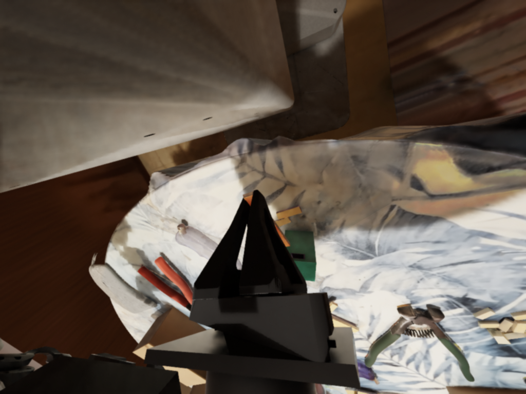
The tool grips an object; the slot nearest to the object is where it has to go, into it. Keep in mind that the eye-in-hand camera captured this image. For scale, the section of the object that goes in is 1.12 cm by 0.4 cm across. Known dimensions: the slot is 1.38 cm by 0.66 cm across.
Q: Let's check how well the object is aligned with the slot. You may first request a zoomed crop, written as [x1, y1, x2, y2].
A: [250, 200, 350, 300]
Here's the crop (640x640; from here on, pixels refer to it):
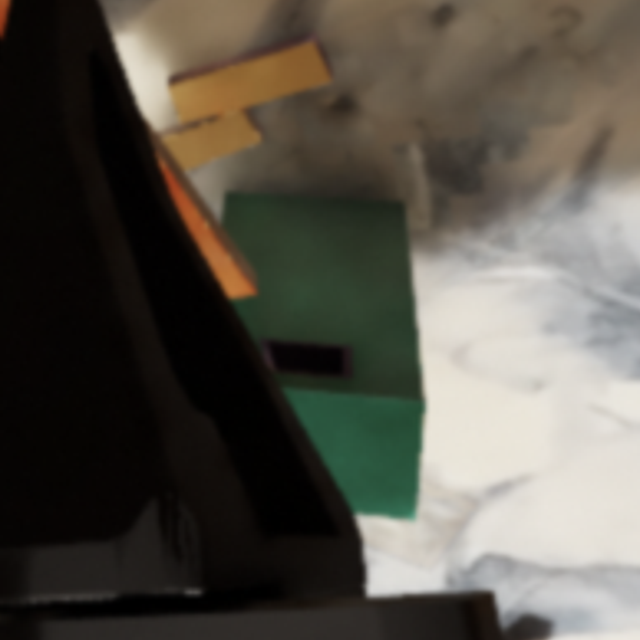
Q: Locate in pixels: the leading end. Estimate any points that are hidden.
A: (227, 288)
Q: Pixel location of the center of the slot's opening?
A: (304, 358)
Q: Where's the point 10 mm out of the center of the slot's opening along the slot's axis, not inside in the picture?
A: (305, 316)
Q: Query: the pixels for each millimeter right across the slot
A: 5.6
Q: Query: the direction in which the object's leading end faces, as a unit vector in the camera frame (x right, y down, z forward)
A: [0.41, 0.61, 0.68]
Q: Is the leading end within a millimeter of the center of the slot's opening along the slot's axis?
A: no
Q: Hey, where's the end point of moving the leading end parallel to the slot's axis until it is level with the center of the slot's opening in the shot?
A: (228, 347)
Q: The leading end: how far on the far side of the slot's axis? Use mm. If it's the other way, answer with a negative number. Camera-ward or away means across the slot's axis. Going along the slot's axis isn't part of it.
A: 1.8
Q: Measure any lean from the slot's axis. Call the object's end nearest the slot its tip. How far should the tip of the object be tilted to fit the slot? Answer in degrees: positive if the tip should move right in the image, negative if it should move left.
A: -17°
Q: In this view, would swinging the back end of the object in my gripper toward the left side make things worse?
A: Yes
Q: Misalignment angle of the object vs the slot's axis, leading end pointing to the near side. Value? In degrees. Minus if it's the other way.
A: -24
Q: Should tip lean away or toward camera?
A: toward
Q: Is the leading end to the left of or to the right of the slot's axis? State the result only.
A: left
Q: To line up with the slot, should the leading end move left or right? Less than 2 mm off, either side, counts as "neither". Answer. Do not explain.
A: right
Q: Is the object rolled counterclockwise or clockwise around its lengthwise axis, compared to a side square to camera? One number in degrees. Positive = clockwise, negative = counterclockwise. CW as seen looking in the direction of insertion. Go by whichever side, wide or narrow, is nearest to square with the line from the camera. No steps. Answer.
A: 33
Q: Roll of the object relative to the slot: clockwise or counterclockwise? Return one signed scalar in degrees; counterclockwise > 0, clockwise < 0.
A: 3
